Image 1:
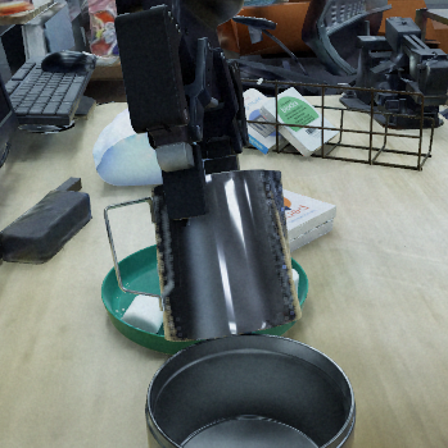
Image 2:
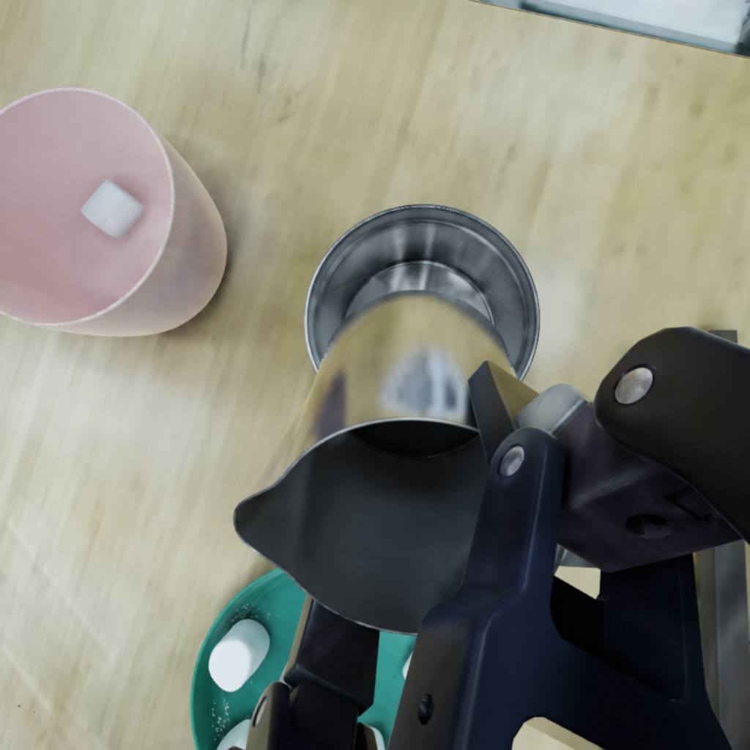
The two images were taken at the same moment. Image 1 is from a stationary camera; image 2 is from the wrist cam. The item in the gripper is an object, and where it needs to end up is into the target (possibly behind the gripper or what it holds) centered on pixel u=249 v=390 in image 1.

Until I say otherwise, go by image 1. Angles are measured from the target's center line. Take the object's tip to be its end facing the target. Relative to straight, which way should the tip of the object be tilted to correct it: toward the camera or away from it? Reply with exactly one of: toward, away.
away
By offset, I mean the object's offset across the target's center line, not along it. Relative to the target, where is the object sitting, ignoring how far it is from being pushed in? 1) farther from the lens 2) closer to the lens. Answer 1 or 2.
1
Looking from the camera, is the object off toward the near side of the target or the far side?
Far side
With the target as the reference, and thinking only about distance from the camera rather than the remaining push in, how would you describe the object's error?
Further from the camera than the target
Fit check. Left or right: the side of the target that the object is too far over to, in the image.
Left
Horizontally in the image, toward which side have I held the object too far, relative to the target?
The left.
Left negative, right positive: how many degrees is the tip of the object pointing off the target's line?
9°
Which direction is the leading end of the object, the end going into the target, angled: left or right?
right
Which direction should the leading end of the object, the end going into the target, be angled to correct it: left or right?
left
